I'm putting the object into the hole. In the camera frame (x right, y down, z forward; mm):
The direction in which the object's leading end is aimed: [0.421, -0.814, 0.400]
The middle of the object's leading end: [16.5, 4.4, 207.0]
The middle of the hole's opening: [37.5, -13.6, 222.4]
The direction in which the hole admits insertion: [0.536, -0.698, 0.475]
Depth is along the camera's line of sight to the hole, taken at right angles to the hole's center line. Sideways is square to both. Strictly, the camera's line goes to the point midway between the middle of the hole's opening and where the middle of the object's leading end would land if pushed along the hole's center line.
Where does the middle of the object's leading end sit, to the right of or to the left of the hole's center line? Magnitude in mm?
5.6 mm left

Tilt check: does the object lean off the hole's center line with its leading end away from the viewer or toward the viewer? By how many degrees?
5° toward

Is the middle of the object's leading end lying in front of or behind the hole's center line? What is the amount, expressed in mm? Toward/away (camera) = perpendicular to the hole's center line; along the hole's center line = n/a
1.3 mm in front

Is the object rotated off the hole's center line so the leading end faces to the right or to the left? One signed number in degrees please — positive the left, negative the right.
9
